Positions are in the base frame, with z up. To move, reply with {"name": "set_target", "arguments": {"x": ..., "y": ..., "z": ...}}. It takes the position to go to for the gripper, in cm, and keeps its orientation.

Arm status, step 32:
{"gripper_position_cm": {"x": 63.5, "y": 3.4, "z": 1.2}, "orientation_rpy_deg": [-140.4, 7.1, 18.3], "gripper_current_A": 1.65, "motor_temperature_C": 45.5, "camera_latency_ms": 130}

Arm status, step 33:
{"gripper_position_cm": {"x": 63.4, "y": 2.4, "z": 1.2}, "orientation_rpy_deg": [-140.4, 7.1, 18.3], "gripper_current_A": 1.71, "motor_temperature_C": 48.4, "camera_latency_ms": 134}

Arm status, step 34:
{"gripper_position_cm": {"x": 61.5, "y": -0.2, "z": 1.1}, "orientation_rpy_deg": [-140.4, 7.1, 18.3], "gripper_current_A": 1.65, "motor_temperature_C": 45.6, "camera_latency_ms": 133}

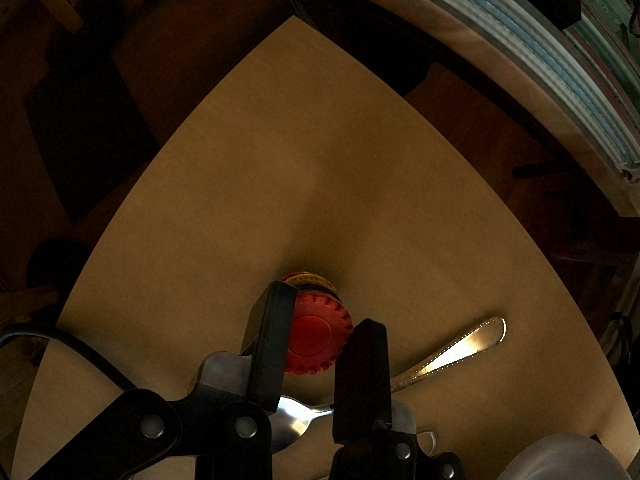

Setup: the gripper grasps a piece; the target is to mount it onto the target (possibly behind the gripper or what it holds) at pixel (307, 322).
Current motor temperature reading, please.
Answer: 45.6 C
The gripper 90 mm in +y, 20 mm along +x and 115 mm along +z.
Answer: {"name": "set_target", "arguments": {"x": 63.5, "y": 8.8, "z": 12.6}}
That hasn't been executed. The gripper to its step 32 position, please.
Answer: {"name": "set_target", "arguments": {"x": 63.5, "y": 3.4, "z": 1.2}}
